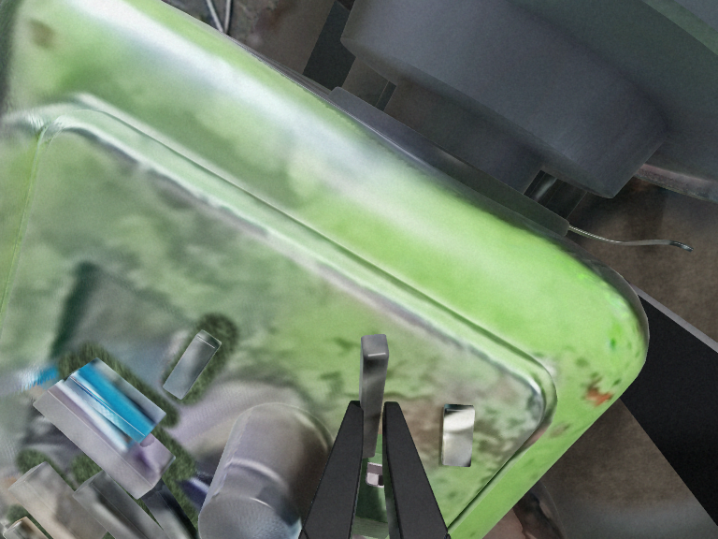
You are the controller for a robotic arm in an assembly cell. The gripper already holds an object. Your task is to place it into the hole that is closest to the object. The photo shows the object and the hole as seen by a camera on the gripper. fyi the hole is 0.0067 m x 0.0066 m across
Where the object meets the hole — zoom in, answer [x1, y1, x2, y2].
[310, 410, 410, 510]
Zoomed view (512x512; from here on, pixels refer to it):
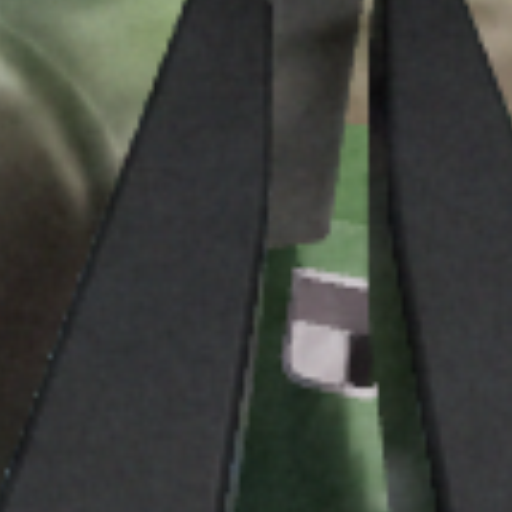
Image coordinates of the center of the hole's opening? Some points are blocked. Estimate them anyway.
(340, 333)
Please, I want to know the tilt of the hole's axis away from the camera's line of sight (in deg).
16 deg
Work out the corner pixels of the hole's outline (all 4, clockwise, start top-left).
(301, 276), (392, 294), (381, 392), (287, 374)
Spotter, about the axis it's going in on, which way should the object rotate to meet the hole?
Clockwise
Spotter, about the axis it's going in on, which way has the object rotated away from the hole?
Counterclockwise
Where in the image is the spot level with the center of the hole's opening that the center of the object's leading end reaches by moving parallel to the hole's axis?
(275, 242)
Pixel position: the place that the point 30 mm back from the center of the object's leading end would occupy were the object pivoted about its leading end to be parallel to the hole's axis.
(328, 46)
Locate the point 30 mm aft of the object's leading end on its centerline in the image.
(300, 44)
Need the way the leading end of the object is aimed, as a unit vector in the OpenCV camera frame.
[-0.02, 0.65, 0.76]
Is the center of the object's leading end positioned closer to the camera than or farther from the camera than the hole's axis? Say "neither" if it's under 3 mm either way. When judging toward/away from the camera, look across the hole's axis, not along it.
farther
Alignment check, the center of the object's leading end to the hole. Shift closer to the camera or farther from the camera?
closer
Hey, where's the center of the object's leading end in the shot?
(285, 206)
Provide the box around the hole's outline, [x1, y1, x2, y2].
[287, 276, 392, 392]
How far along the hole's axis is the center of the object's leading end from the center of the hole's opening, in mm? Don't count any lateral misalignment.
8.4 mm
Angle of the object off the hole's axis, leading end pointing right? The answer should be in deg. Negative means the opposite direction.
3
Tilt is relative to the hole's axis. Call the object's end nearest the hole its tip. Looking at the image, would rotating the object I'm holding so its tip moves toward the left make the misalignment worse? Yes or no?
No
